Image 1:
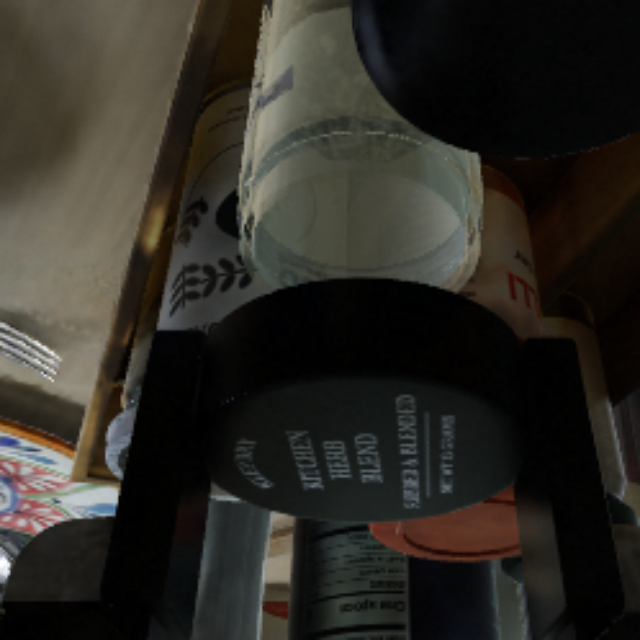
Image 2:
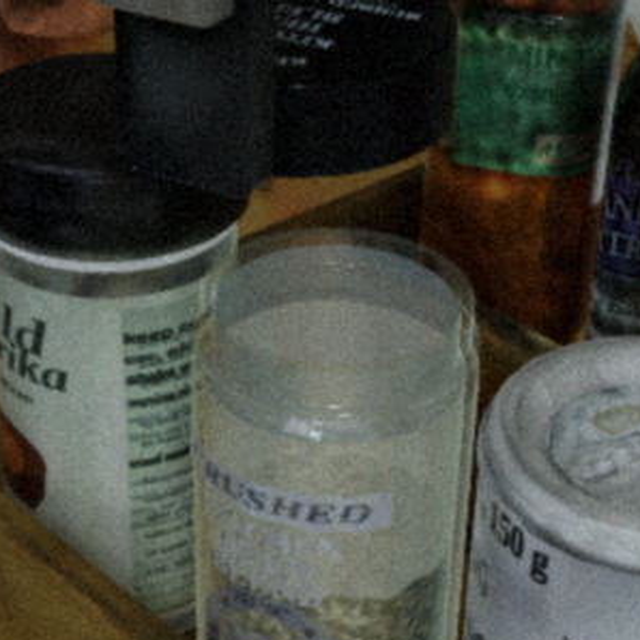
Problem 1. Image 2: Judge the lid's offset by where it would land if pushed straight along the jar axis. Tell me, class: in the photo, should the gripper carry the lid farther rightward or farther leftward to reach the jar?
It should carry it farther rightward.
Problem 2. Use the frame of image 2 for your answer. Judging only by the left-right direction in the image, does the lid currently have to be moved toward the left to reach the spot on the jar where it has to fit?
No
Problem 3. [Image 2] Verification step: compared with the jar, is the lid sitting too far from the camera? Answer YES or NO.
YES
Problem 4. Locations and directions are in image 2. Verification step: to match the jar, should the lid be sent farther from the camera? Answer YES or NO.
NO
